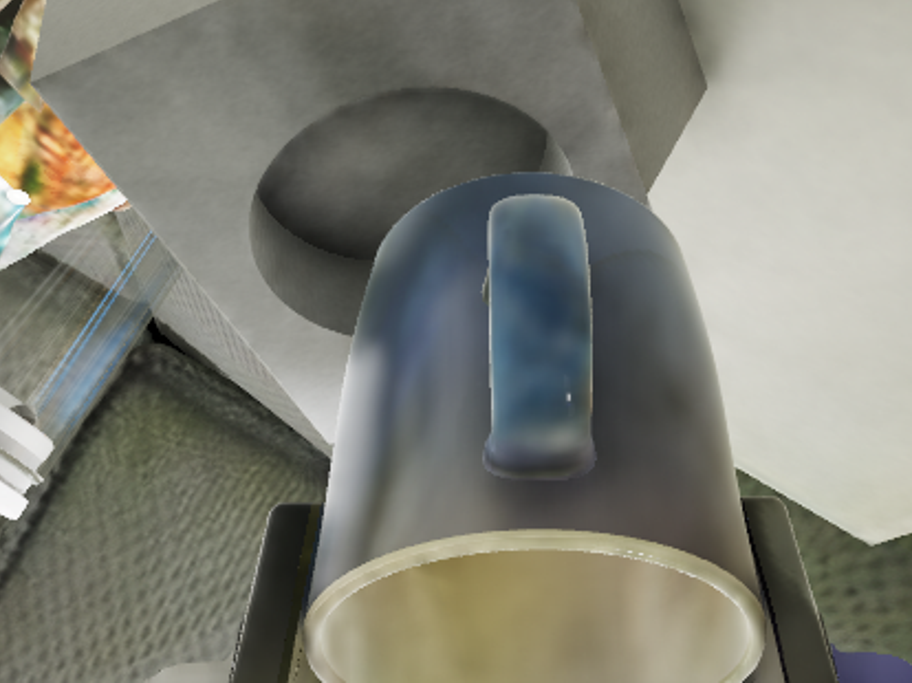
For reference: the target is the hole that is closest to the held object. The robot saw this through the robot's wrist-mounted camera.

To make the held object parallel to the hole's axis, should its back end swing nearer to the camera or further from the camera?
Nearer

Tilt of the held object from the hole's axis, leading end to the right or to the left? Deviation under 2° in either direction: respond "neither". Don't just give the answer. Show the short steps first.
Leading end at [529, 282]
50 mm back along its center line: [533, 543]
If it were straight, that would be at [603, 521]
The difference has a component of 73.0 px to the left
At about 7.04 px/mm, that's 73.0 / 7.04 = 10.4 mm
Its back end leans asin(10.4 / 50) = 12° that way, so its leading end points to the right
Final answer: Right

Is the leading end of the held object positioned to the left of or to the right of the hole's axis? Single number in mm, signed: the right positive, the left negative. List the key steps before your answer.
Leading end at [529, 282], hole at [417, 225]
Gap along the axis ≈ 19.3 mm
Pushed straight in, it lands at [507, 211]
Its miss has a component of 91.0 px to the right
Scale that way ≈ 5.43 px/mm
Offset = 91.0 / 5.43 = 16.8 mm
Final answer: 16.8

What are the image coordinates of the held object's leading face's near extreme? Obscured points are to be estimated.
[503, 168]

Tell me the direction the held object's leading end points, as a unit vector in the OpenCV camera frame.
[-0.01, -0.73, 0.68]
